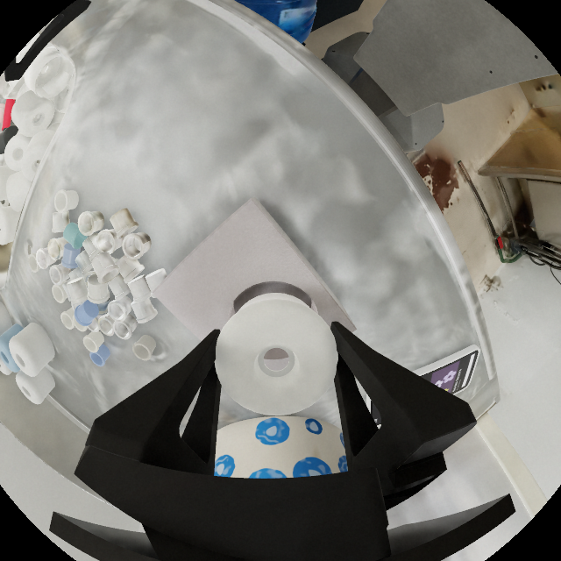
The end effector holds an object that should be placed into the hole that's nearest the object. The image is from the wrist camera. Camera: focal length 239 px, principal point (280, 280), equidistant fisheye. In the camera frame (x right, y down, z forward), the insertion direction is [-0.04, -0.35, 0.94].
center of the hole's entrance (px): (273, 324)
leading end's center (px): (275, 338)
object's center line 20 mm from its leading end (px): (275, 348)
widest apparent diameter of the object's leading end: 92 px
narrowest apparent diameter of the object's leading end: 87 px
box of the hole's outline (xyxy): [227, 281, 318, 359]
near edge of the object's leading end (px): (273, 292)
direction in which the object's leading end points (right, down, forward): [-0.03, -0.02, 1.00]
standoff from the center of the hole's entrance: 10 mm
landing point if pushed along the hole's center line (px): (275, 330)

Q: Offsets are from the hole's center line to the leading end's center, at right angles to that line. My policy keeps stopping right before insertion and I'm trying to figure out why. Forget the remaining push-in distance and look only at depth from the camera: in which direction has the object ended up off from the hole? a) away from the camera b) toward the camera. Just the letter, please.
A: a

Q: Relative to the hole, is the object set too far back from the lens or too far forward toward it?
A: Too far back from the lens, 5 mm.

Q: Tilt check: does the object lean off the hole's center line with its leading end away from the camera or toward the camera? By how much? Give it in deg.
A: 19 degrees away

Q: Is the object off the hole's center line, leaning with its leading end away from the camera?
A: yes

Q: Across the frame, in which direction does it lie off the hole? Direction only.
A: right

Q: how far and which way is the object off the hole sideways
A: 1 mm right
